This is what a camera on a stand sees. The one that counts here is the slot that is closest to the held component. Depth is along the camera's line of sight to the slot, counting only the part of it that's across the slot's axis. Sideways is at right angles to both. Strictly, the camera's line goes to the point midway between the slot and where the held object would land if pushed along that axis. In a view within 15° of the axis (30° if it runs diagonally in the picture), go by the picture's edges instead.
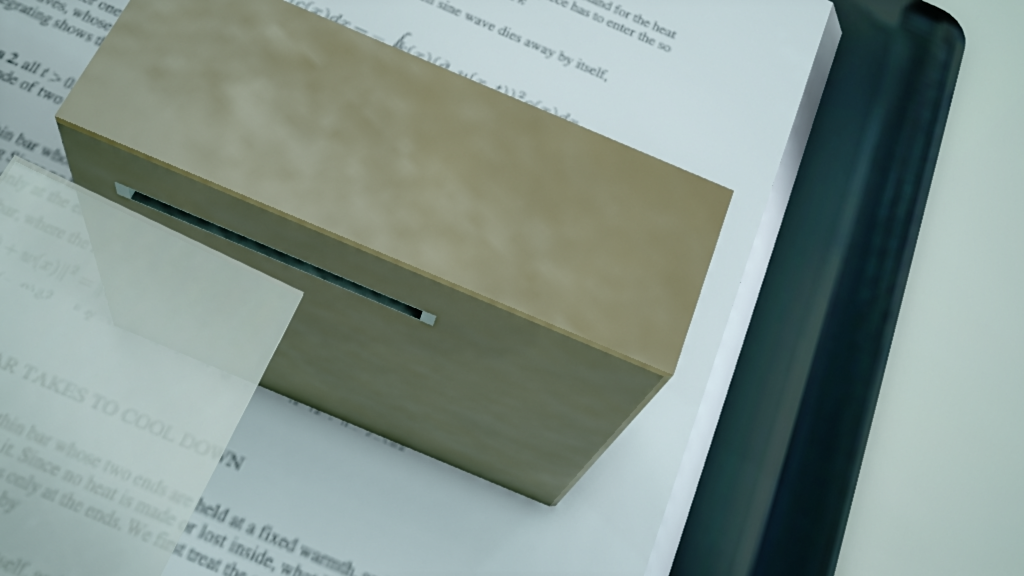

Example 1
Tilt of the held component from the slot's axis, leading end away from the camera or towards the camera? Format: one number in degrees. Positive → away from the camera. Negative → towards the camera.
0
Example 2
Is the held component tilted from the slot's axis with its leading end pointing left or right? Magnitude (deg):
0 degrees
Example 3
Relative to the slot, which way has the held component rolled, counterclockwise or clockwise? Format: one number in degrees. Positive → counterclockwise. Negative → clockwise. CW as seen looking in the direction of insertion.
-6
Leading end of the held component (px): (161, 227)
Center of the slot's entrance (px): (275, 254)
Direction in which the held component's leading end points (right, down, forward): [0.34, -0.83, 0.45]
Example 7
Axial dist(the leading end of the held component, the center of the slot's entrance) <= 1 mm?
No
